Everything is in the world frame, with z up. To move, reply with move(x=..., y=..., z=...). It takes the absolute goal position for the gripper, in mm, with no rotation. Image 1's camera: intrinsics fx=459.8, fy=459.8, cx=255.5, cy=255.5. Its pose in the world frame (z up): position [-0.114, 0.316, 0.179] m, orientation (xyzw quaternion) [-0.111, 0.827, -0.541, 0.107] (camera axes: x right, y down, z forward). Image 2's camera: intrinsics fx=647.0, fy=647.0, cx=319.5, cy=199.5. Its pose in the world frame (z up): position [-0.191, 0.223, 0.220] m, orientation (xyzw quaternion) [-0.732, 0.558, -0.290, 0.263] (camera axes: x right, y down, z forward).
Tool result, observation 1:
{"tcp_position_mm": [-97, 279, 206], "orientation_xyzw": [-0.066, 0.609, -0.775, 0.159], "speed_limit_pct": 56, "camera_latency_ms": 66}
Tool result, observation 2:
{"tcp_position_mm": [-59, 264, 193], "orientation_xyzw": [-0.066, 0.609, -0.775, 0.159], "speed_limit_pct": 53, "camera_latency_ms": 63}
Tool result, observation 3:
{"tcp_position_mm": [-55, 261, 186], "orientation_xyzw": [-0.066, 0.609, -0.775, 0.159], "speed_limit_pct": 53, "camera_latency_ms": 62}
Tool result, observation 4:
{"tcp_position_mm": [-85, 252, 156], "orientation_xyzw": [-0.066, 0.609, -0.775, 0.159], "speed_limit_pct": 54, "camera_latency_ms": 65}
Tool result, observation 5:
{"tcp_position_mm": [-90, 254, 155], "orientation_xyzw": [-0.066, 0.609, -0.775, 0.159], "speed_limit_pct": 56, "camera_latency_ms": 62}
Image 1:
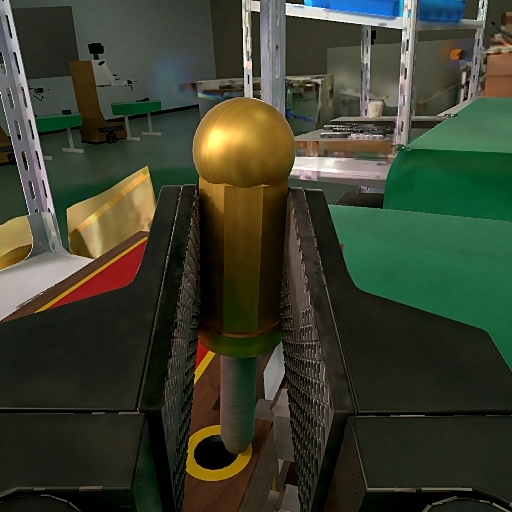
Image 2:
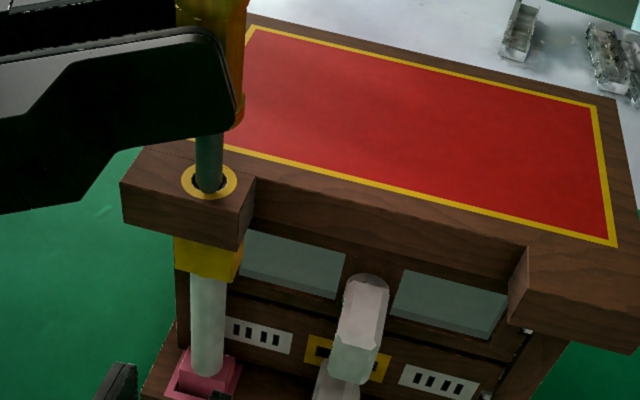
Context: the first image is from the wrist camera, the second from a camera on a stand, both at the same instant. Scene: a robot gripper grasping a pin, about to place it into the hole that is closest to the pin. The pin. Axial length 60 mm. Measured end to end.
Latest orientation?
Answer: [-0.066, 0.609, -0.775, 0.159]
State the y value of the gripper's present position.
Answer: 254 mm
